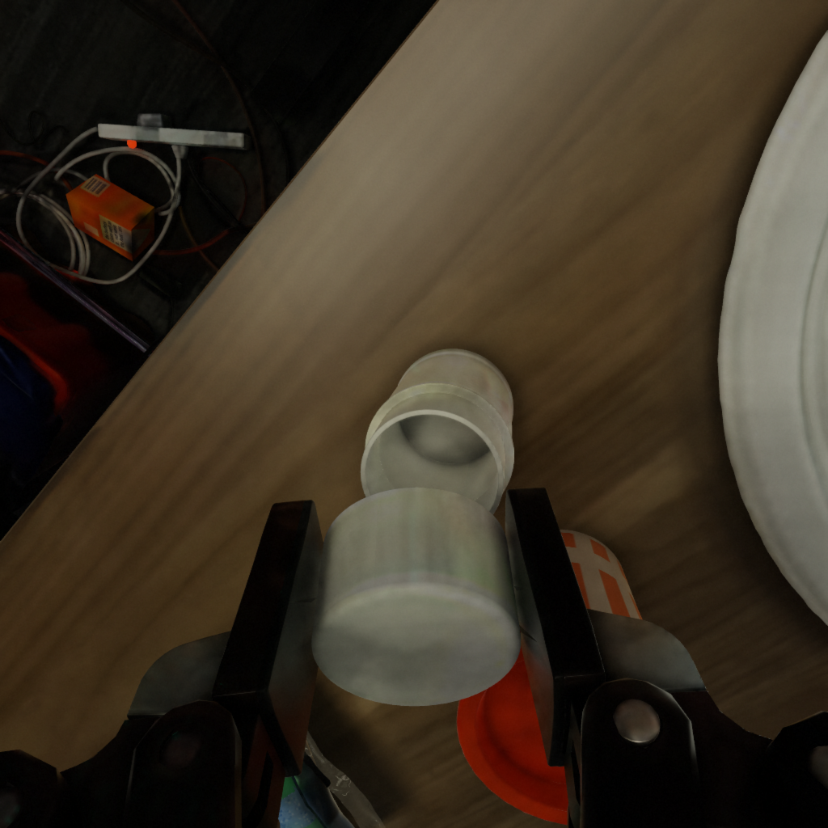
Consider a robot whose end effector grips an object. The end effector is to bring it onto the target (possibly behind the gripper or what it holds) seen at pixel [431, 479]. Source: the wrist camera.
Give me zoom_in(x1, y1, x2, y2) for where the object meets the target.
zoom_in(240, 350, 640, 750)
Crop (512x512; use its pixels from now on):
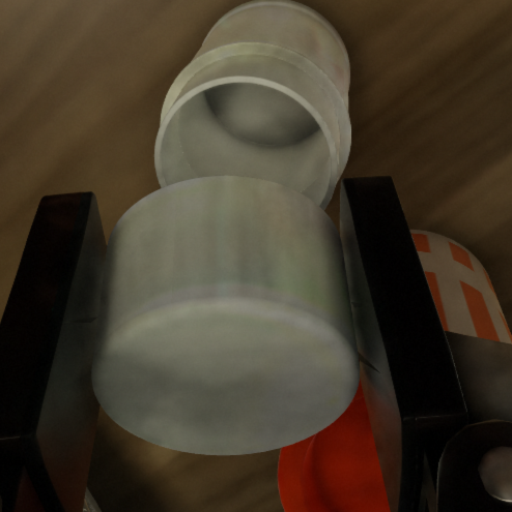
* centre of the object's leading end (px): (224, 259)
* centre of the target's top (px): (244, 165)
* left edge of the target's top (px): (154, 139)
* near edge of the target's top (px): (268, 80)
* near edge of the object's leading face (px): (256, 177)
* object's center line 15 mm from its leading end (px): (225, 355)
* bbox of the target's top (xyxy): [154, 76, 338, 247]
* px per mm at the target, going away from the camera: 5.7
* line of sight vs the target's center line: 26°
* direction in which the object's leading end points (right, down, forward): [-0.01, -0.61, 0.79]
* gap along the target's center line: 19.0 mm
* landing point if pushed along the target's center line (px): (242, 196)
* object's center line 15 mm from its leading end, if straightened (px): (206, 326)
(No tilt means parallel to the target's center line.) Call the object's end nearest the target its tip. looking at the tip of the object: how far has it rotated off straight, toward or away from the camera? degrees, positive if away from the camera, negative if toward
-16°
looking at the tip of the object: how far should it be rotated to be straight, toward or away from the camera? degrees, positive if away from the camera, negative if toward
+16°
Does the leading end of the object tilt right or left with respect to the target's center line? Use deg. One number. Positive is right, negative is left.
-13
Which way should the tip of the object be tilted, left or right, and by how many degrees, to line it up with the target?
Right, 13 degrees
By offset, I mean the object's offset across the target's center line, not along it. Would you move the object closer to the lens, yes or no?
Yes
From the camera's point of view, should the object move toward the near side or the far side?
Toward the near side.
